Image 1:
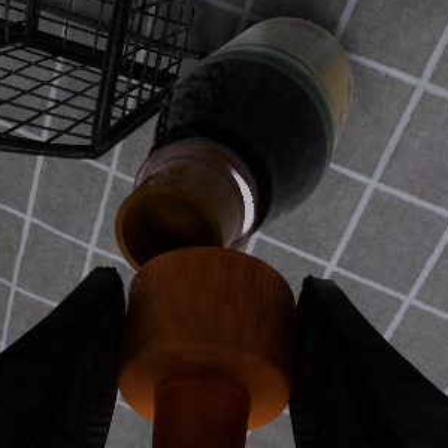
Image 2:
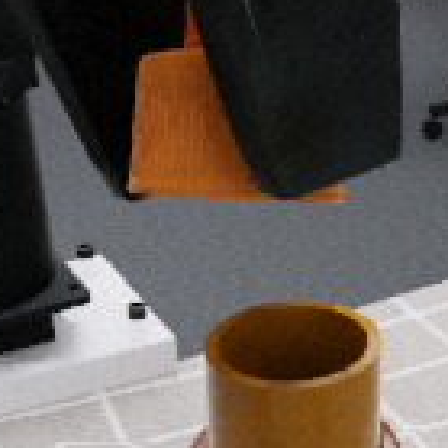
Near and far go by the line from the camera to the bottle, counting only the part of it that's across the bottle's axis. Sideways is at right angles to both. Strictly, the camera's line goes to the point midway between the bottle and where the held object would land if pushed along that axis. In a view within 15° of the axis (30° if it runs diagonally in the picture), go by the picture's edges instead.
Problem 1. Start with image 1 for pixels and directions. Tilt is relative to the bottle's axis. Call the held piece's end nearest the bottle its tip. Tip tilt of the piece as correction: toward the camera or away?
As correction, the tip should be tilted 10.8° away from the camera.
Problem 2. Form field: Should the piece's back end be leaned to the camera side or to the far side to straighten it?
The back end should be leaned 10.8° to the camera side.
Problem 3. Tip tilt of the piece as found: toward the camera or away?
As found, the tip is tilted 10.8° toward the camera.
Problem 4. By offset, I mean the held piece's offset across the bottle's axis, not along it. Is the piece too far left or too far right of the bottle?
right
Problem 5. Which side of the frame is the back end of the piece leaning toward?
Right
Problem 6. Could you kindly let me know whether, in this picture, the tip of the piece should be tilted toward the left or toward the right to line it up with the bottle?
The tip should be tilted toward the right.
